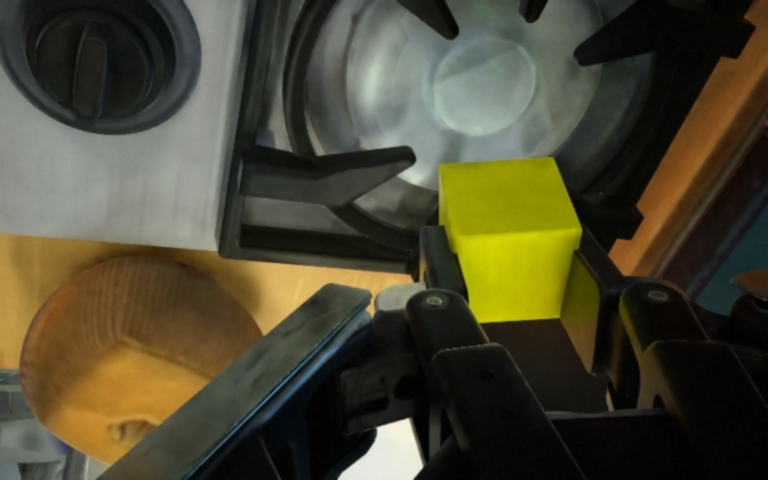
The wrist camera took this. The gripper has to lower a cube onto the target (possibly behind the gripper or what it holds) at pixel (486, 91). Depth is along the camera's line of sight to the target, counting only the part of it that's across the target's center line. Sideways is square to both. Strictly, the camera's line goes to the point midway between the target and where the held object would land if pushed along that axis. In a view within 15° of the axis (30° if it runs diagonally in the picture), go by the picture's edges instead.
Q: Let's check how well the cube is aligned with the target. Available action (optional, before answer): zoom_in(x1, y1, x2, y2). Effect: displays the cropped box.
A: zoom_in(360, 0, 720, 360)
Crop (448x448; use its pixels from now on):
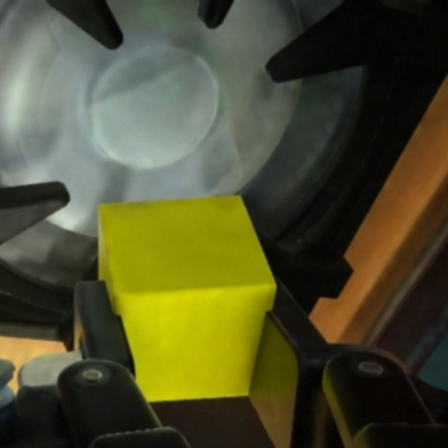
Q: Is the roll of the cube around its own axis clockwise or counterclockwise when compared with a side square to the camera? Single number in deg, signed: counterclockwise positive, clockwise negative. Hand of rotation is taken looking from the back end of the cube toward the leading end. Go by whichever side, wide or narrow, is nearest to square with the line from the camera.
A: -14
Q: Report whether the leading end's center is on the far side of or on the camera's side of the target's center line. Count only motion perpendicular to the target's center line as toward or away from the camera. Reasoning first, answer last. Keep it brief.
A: Leading end at (165, 254), target at (157, 114)
Gap along the axis ≈ 30.6 mm
Pushed straight on, it lands at (125, 183)
Its miss has a component of 40.6 px away from the camera
Scale that way ≈ 3.52 px/mm
Offset = 40.6 / 3.52 = 11.5 mm
Answer: Far side
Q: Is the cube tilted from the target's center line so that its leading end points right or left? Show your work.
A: Leading end at (165, 254)
20 mm back along its center line: (181, 316)
If it were straight, that would be at (197, 311)
The difference has a component of 16.4 px left
At about 5.12 px/mm, that's 16.4 / 5.12 = 3.2 mm
Its back end leans asin(3.2 / 20) = 9° that way, so its leading end points right
Answer: Right
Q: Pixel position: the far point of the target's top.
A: (184, 158)
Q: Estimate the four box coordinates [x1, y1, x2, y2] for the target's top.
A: [96, 52, 218, 170]
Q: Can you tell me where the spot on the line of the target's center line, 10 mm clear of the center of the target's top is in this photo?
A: (171, 133)
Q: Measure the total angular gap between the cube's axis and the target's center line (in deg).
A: 10°
